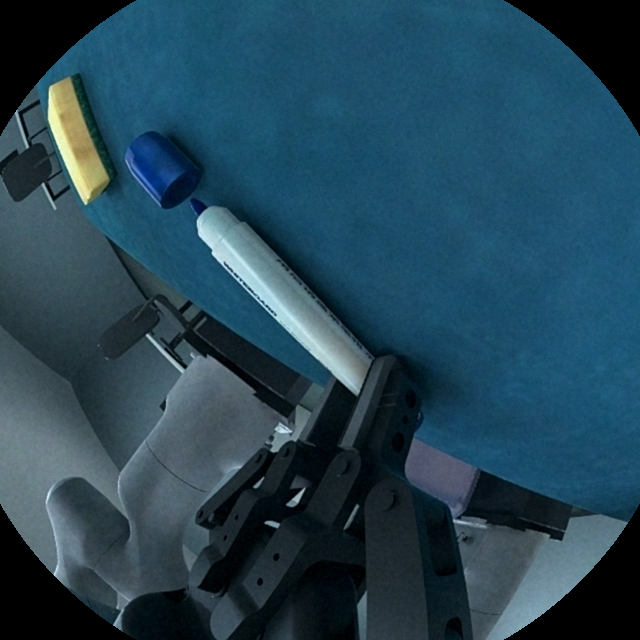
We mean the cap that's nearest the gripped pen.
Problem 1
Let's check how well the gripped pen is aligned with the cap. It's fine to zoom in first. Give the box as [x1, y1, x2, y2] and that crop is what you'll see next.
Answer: [150, 150, 270, 270]
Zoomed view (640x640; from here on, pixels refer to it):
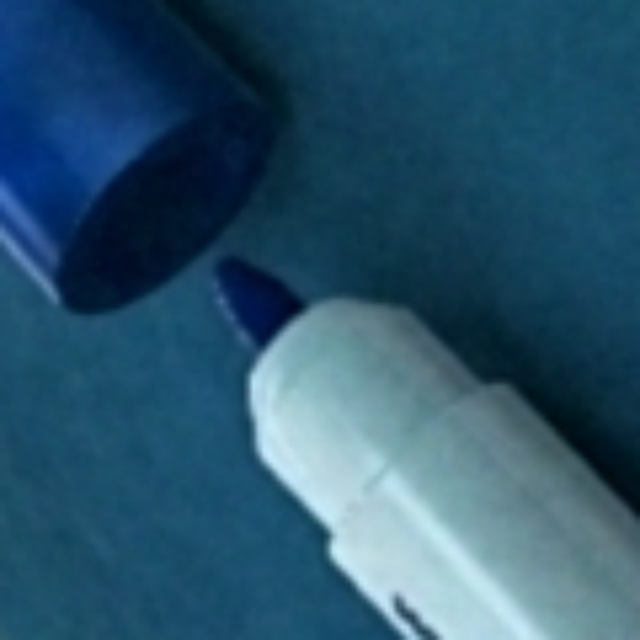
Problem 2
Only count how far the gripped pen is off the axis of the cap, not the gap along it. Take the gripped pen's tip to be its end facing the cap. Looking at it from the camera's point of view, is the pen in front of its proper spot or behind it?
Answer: front
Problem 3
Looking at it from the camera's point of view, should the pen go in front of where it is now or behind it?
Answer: behind
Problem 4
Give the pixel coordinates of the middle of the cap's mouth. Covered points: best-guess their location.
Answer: x=170, y=213
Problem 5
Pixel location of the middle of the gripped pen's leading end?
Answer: x=223, y=266
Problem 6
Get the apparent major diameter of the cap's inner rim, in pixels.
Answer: 203
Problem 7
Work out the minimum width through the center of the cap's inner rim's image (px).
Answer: 83
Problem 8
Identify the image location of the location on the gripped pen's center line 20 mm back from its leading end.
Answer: x=417, y=468
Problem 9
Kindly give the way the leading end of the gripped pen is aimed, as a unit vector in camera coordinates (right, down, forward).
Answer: [-0.67, -0.69, -0.26]
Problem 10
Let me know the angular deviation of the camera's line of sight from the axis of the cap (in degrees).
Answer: 63
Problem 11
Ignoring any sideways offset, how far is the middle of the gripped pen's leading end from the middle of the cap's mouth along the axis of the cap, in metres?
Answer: 0.0071 m
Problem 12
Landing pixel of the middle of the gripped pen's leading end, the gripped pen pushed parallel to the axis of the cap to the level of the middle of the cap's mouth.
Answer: x=162, y=201
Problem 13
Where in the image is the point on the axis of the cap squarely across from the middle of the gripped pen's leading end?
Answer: x=230, y=277
